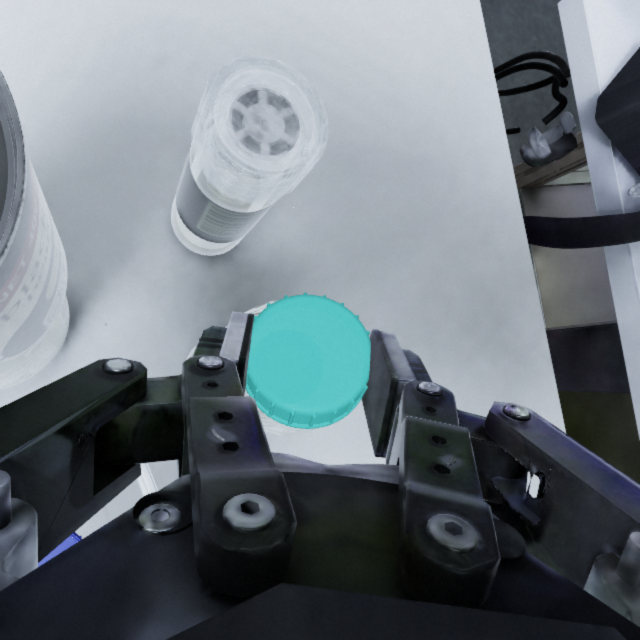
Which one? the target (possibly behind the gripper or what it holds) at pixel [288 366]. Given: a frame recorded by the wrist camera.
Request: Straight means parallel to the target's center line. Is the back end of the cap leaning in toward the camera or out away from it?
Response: toward
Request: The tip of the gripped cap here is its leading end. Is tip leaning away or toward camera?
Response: away
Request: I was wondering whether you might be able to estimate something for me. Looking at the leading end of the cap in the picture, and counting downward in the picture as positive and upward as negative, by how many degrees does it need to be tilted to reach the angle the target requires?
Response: -20°
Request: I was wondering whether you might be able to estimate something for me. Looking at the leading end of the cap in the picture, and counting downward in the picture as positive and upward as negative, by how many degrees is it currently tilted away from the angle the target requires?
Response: +20°
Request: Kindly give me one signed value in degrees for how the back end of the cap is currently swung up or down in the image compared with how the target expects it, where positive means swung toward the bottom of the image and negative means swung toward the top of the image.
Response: -20°
